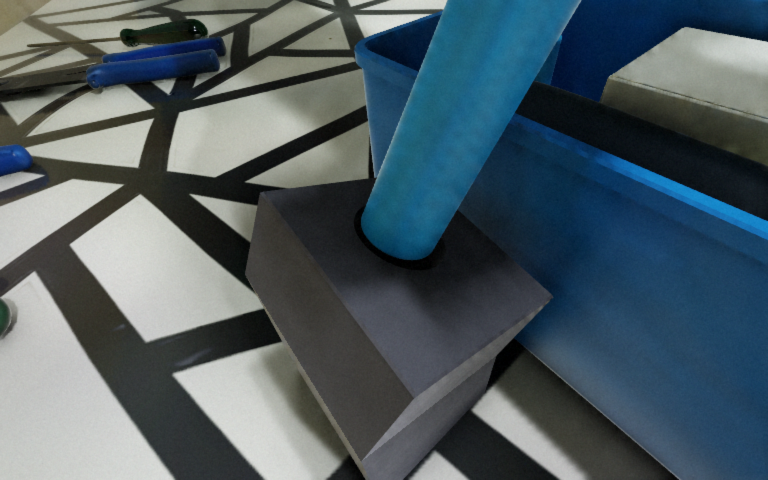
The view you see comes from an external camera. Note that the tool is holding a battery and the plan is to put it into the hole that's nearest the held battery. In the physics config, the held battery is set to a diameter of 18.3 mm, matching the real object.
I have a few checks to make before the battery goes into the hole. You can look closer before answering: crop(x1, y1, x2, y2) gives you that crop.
crop(240, 0, 670, 430)
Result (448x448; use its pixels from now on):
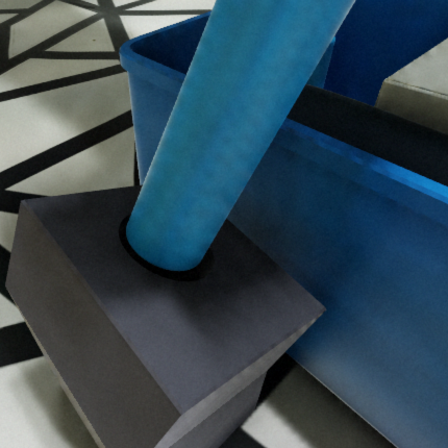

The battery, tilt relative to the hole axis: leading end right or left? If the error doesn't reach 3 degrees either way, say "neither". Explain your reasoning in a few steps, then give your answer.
Leading end at [163, 242]
30 mm back along its center line: [224, 120]
If it were straight, that would be at [225, 119]
The difference has a component of 1.0 px left
At about 5.61 px/mm, that's 1.0 / 5.61 = 0.2 mm
Its rear end leans asin(0.2 / 30) = 0° that way
Answer: neither

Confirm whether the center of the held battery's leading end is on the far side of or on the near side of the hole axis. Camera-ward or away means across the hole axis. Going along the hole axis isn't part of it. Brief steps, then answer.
Leading end at [163, 242], hole at [167, 243]
Gap along the axis ≈ 1.3 mm
Pushed straight in, it lands at [161, 247]
Its miss has a component of 5.9 px to the near side
Scale that way ≈ 2.51 px/mm
Offset = 5.9 / 2.51 = 2.4 mm
Answer: Near side

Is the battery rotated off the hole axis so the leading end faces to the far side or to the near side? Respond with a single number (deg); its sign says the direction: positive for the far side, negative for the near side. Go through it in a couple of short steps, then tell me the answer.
If it were straight, the battery would be seen about 55° from end-on
It's seen about 54° from end-on
Its rear end leans 55 - 54 = 1° to the near side, so its leading end points to the far side
Answer: 1

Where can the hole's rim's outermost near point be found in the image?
[153, 272]

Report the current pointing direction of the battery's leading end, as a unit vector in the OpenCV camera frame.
[-0.34, 0.72, 0.61]

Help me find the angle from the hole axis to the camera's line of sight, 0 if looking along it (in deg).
55
